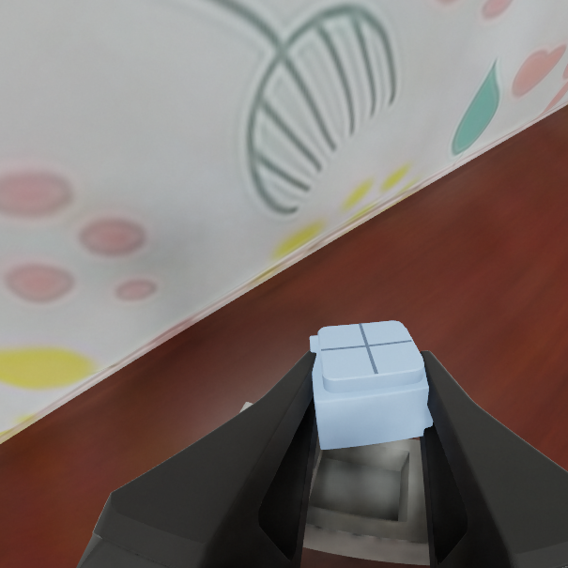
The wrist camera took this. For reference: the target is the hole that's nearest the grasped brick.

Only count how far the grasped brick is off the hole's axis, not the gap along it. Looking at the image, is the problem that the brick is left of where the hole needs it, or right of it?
It's left of it.

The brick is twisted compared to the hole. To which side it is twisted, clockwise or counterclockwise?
Counterclockwise

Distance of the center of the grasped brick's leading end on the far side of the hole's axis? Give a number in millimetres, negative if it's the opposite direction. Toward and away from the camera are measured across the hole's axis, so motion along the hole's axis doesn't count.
8

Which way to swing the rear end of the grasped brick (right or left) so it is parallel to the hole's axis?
Right

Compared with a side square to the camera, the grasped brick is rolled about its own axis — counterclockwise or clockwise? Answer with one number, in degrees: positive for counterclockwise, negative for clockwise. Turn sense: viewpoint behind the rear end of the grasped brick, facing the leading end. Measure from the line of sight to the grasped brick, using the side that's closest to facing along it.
10

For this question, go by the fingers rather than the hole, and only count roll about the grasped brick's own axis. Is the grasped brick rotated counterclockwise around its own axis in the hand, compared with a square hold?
Yes

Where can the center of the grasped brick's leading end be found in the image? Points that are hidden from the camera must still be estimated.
(367, 407)

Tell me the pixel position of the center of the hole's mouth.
(362, 477)

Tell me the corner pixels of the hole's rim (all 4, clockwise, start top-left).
(324, 435), (409, 450), (406, 522), (304, 504)

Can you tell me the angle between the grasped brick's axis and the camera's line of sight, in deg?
46°

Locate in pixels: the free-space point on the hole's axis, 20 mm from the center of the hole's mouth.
(372, 443)

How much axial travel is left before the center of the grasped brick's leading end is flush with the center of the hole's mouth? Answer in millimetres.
28 mm

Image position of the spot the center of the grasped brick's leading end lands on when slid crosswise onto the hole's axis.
(376, 427)
